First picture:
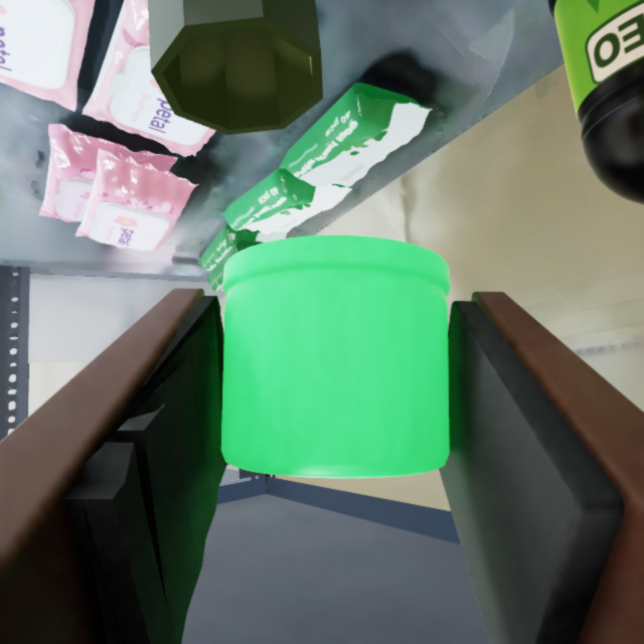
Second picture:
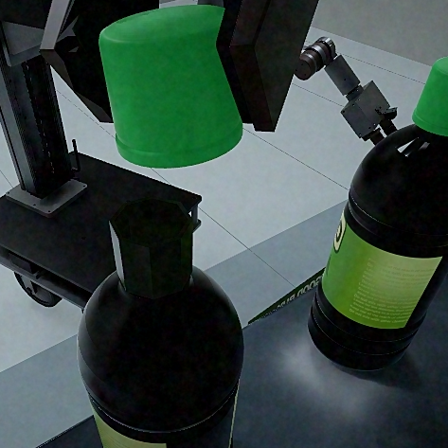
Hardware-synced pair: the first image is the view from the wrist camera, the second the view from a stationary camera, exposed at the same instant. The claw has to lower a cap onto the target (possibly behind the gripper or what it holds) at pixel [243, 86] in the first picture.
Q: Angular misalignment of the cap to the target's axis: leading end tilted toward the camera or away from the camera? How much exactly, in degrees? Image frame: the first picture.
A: Away, 1 degree
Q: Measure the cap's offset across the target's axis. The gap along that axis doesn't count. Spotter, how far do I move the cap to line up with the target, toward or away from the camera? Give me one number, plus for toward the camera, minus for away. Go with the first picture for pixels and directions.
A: +1.2 mm
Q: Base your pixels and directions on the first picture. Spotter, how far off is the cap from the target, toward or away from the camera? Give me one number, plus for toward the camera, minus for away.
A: -1.2 mm
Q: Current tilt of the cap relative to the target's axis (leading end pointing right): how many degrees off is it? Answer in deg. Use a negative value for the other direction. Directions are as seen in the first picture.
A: 7
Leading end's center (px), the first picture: (335, 274)
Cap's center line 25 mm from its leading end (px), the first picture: (334, 462)
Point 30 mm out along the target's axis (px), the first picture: (260, 287)
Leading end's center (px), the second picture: (179, 138)
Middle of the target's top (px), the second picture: (150, 220)
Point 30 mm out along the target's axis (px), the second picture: (143, 123)
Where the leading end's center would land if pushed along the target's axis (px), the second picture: (180, 231)
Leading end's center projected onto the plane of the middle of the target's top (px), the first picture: (314, 87)
